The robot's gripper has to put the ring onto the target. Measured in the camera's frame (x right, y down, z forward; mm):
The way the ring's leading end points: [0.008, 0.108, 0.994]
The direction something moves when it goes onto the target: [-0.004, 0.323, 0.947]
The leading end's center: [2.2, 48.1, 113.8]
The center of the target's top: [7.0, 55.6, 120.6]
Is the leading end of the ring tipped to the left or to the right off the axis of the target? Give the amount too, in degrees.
right, 1°

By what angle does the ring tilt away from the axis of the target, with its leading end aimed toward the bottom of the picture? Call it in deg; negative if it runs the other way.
-13

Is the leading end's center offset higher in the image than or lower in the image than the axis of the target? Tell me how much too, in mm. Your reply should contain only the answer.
higher, 4.9 mm

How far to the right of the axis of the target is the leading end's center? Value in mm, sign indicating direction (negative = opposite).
-4.8
